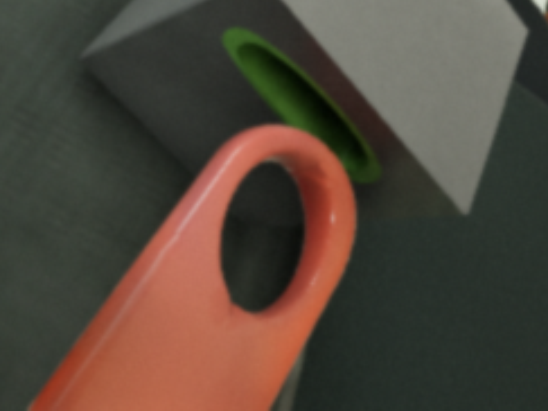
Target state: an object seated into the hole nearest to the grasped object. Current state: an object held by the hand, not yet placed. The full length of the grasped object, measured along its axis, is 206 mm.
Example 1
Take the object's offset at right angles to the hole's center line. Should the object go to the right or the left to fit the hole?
It should go to the left.

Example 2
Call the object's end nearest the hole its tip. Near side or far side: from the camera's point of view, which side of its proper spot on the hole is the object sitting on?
Far side

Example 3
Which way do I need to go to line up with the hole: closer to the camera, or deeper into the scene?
Closer to the camera.
